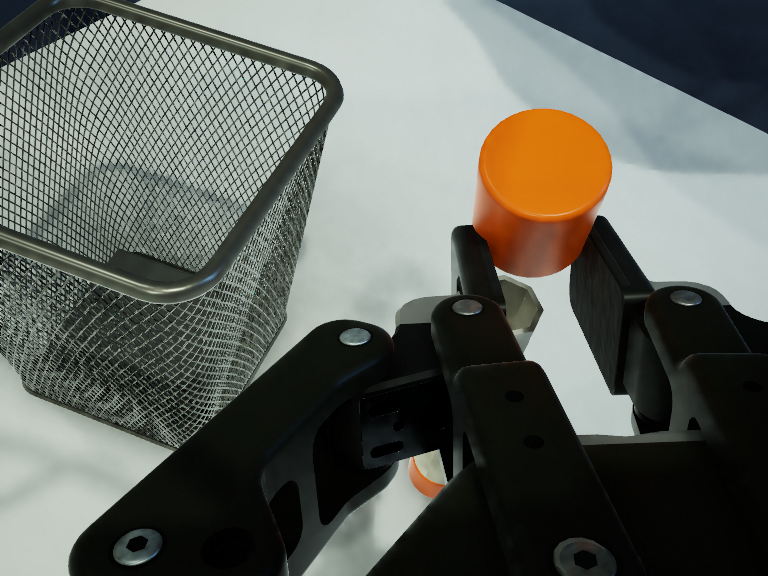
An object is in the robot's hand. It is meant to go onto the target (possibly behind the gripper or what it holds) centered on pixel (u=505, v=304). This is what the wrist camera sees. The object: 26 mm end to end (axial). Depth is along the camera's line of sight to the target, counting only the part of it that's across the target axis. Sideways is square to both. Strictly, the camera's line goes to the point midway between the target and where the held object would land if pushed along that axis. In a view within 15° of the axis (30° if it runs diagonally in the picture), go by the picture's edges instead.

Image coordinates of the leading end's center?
[528, 227]

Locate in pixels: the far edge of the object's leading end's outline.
[545, 181]

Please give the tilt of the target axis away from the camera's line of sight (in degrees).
40.0

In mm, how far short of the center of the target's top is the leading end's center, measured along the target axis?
30.7 mm

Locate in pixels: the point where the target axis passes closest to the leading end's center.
[538, 219]

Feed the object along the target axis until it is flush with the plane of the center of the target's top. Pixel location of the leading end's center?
[496, 312]

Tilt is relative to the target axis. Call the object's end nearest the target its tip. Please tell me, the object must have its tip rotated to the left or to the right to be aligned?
To the left.

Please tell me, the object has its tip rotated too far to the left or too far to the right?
Too far to the right.

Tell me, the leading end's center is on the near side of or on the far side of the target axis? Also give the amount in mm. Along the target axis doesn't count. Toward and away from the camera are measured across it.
3.4 mm to the near side

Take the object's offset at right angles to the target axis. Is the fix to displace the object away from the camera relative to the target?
Yes

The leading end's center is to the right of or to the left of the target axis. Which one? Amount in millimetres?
1.4 mm left

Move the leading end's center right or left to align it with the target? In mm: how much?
1.4 mm right

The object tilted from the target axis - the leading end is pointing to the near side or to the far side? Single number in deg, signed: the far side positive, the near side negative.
+17.7

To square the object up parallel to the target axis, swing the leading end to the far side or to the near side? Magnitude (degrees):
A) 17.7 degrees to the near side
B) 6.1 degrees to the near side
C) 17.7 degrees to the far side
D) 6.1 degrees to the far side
A
